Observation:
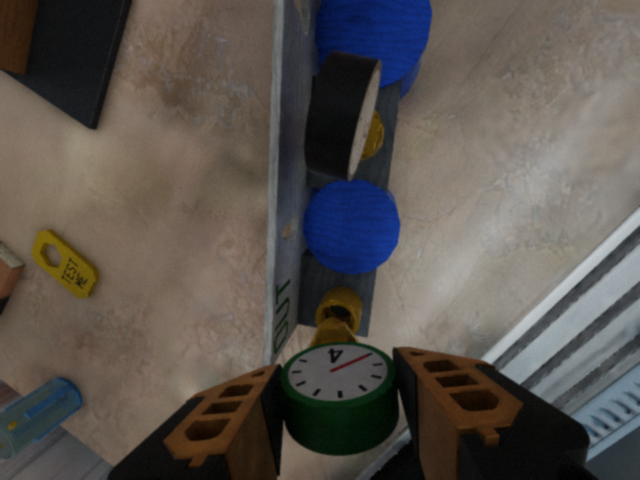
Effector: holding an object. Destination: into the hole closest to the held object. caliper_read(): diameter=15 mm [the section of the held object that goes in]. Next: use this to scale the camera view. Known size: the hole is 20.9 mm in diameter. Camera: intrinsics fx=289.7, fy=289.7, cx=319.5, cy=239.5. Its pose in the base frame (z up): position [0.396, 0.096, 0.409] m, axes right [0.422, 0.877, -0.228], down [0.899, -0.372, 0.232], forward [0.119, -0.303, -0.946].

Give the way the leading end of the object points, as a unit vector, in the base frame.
[0.02, -0.26, -0.96]
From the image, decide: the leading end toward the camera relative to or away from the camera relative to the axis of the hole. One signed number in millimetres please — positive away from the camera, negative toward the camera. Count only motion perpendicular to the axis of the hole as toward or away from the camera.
1
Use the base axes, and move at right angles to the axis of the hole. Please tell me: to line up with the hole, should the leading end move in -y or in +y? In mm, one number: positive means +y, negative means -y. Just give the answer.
2
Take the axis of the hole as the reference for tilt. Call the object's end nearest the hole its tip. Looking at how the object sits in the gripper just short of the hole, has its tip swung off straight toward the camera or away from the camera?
Its tip has swung 11° away from the camera.
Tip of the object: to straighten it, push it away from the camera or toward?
Toward
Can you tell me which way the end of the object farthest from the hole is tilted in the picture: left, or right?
Right
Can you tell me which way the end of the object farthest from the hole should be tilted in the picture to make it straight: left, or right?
Left
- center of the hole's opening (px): (336, 321)
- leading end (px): (332, 327)
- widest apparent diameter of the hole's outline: 34 px
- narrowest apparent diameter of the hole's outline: 30 px
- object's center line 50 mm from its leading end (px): (337, 372)
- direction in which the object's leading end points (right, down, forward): [0.00, -0.11, 0.99]
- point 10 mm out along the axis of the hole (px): (333, 329)
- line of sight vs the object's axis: 23°
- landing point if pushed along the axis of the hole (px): (334, 321)
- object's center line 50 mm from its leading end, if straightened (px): (311, 383)
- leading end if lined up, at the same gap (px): (334, 327)
